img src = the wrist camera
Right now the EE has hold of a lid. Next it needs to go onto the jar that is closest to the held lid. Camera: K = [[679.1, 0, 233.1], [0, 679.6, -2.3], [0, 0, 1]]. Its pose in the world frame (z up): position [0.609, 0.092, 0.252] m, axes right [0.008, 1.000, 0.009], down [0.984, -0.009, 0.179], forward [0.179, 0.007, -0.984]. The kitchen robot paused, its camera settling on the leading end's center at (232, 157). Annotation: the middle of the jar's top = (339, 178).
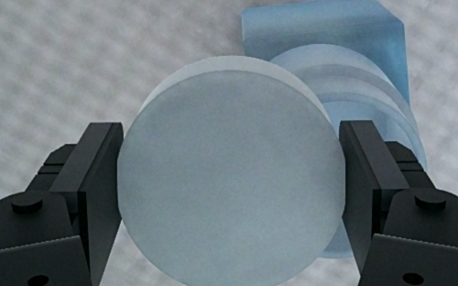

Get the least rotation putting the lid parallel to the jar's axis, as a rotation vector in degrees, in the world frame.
[-1, 4, 0]
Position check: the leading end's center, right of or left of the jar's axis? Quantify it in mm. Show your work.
Leading end at (232, 157), jar at (339, 178)
Gap along the axis ≈ 5.5 mm
Pushed straight on, it lands at (232, 148)
Its miss has a component of 98.8 px left
Scale that way ≈ 3.98 px/mm
Offset = 98.8 / 3.98 = 24.8 mm
=> Left, 24.8 mm
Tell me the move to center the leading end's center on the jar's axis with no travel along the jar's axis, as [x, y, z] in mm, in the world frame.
[8.4, 26.9, 0.0]
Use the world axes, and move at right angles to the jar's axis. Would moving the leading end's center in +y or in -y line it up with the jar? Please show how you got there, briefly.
Move right ≈ 24.8 mm, along [-0.19, 0.98, 0.00]
Move away from the camera ≈ 13.5 mm, along [0.98, 0.19, 0.00]
y: 24.8 × 0.98 + 13.5 × 0.19 = 26.9 mm
=> +y
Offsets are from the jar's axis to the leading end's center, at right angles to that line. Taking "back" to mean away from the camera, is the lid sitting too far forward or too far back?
too far forward
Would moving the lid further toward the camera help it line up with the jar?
No
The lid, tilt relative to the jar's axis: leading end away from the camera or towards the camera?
Away
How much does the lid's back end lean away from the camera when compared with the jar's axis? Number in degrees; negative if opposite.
-4
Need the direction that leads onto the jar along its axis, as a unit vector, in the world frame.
[0.00, 0.00, -1.00]
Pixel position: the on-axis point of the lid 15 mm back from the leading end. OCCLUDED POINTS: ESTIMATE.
(231, 180)
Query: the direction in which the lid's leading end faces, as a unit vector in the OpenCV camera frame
[0.02, -0.11, 0.99]
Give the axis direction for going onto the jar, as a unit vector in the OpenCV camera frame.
[-0.01, -0.18, 0.98]
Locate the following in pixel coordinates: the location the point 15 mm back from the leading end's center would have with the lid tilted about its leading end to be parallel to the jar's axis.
(232, 184)
